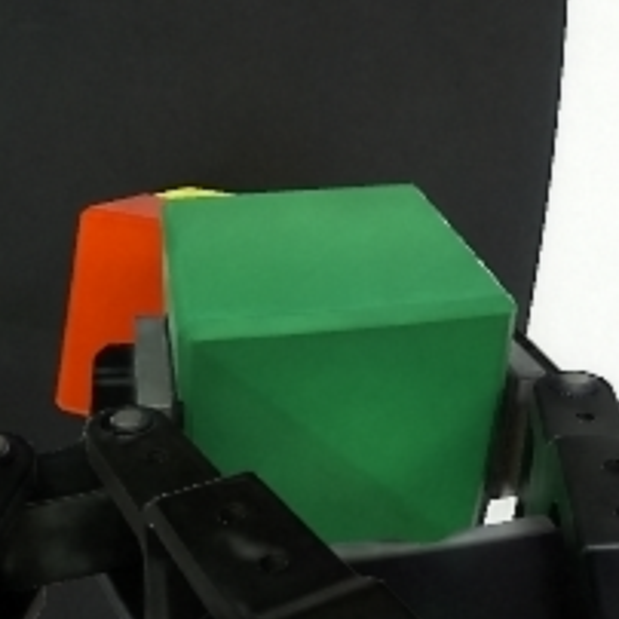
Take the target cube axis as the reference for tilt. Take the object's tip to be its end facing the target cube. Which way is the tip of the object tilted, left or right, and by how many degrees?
Left, 18 degrees
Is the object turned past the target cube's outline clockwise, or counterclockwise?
counterclockwise
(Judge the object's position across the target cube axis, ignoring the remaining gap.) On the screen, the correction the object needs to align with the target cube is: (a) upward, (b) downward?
(b) downward
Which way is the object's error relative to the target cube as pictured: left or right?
Right
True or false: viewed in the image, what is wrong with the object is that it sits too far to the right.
True
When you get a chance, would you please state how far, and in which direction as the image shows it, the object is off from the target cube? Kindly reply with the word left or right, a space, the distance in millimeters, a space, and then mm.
right 29 mm
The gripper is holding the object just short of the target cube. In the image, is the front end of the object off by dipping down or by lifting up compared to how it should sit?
up
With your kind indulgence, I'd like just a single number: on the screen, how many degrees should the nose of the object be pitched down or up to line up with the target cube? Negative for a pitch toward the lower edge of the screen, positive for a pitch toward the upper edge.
-18°
